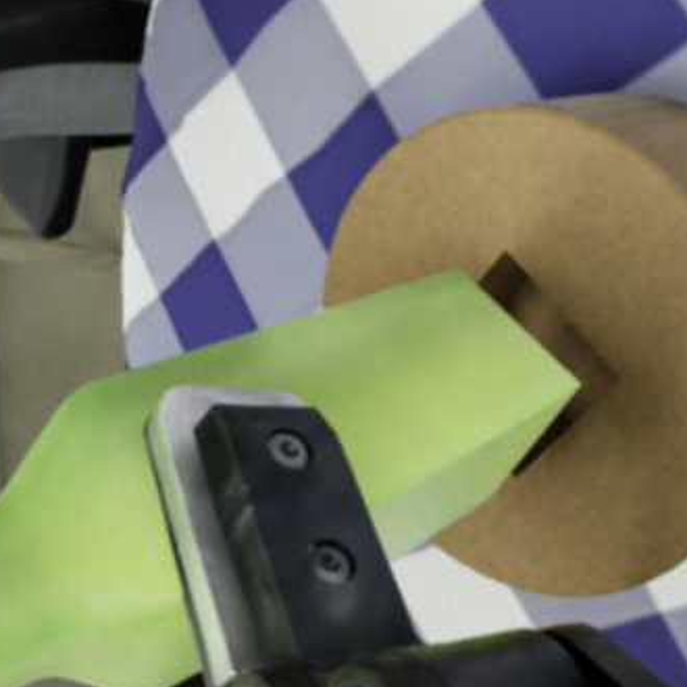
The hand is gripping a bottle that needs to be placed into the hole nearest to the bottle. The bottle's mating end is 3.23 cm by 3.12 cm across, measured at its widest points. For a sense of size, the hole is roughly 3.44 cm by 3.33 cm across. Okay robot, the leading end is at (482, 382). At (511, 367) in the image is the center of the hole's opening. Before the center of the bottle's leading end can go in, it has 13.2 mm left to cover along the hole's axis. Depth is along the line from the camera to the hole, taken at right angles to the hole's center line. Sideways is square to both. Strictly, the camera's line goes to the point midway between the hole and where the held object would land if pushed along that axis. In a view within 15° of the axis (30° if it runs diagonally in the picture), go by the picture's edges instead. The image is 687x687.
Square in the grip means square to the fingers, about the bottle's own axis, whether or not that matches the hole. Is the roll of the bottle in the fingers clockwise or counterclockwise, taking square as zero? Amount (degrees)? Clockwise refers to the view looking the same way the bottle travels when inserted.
counterclockwise, 3°
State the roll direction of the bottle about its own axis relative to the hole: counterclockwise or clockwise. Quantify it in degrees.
counterclockwise, 6°
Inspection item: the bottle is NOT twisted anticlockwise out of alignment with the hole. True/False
False
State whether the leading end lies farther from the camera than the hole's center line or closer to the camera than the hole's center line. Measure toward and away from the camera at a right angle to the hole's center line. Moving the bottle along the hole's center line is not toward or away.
closer
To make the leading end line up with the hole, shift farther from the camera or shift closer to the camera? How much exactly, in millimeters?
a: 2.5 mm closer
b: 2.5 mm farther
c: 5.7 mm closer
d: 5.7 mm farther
b
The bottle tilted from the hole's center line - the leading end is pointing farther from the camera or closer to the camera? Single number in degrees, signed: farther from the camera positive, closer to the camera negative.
0
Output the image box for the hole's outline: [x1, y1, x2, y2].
[415, 249, 620, 477]
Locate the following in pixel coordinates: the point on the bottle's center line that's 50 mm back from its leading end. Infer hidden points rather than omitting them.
(292, 478)
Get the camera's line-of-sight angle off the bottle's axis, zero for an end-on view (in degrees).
38°
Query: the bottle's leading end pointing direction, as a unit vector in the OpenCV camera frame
[0.64, -0.11, 0.76]
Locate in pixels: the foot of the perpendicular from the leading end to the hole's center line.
(473, 387)
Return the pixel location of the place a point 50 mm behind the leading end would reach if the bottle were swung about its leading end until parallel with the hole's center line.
(290, 478)
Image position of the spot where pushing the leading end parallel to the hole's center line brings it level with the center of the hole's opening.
(519, 362)
